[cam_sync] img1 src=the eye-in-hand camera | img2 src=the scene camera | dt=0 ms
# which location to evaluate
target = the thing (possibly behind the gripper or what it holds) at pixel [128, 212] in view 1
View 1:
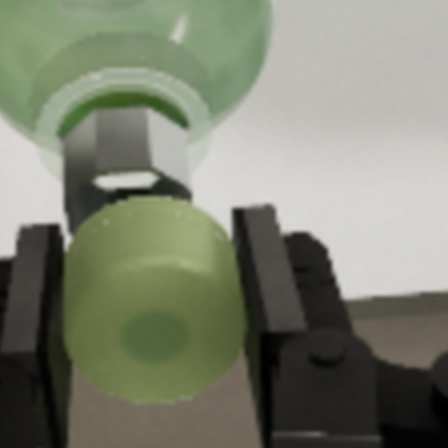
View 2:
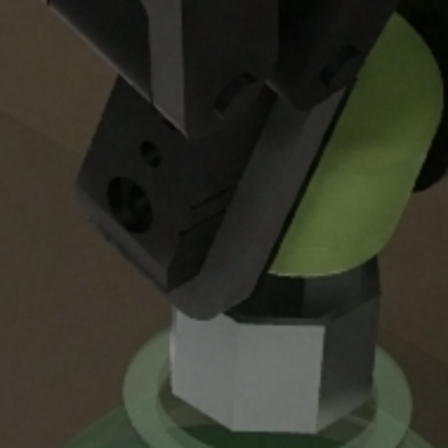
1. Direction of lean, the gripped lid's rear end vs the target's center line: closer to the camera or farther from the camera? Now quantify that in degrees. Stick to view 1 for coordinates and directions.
Closer, 17 degrees
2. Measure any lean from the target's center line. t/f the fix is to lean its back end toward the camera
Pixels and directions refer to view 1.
false
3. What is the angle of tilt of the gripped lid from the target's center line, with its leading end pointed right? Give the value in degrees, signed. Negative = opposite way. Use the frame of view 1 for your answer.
1
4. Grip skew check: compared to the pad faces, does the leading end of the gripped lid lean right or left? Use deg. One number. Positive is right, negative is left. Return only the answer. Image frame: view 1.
0
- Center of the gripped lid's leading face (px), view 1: x=150, y=270
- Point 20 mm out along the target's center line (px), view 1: x=134, y=303
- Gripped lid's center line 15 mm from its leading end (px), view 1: x=154, y=325
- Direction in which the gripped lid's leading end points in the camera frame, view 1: [0.01, -0.53, 0.85]
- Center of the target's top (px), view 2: x=278, y=265
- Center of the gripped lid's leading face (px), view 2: x=271, y=174
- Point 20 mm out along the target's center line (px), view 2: x=289, y=115
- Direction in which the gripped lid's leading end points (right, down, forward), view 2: [-0.22, 0.67, 0.71]
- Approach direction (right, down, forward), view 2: [-0.01, 0.82, 0.57]
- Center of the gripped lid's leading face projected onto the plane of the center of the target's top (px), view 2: x=263, y=277
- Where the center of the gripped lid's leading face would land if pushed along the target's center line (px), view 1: x=145, y=208
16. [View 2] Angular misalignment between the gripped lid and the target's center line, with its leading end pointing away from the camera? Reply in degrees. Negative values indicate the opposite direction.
11
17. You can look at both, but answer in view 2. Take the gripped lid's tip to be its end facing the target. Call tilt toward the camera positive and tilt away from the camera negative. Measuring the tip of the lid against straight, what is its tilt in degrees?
-11°
